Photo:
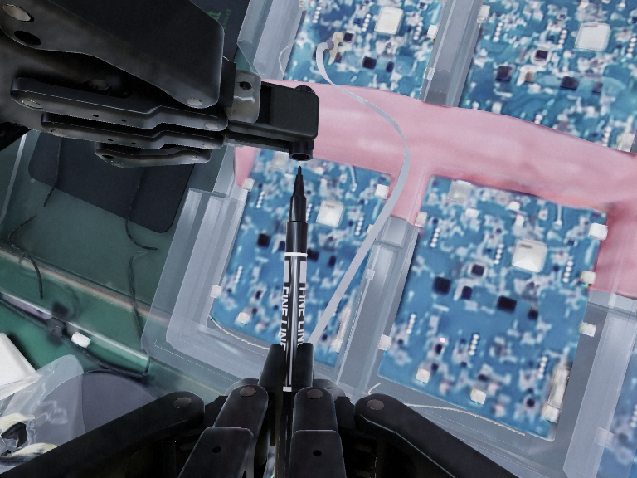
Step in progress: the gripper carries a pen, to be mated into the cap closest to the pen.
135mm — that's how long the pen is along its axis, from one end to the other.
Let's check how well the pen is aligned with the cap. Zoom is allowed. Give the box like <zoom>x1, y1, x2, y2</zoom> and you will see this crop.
<zoom>250, 140, 350, 240</zoom>
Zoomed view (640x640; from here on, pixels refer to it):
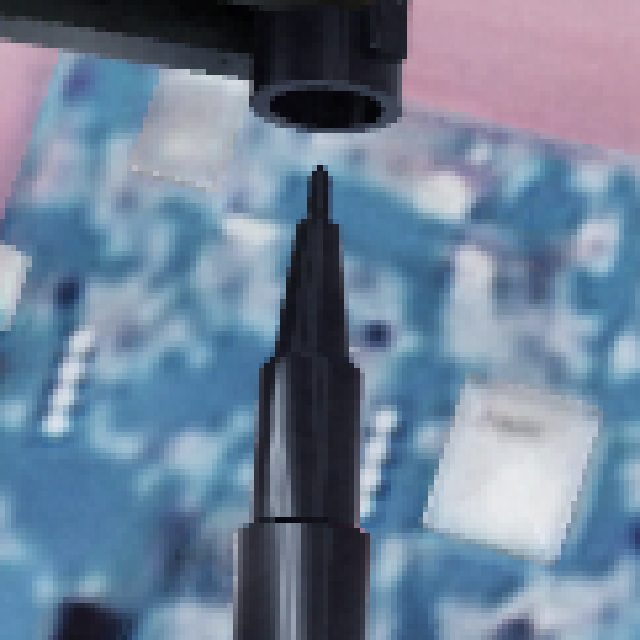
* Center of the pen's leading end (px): (320, 165)
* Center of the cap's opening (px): (326, 107)
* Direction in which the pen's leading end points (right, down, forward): [0.04, -0.99, 0.12]
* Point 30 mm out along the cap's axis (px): (300, 527)
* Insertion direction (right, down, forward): [0.05, -0.99, 0.13]
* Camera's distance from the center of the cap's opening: 16.8 cm
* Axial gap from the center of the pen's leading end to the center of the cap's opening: 3.7 mm
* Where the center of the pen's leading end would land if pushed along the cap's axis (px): (323, 115)
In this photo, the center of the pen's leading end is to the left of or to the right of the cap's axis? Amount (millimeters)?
Left, 0.1 mm
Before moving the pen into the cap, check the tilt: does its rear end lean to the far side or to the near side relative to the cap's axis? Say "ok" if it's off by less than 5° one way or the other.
ok
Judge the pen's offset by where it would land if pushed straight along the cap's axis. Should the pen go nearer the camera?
Yes
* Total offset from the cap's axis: 1.8 mm
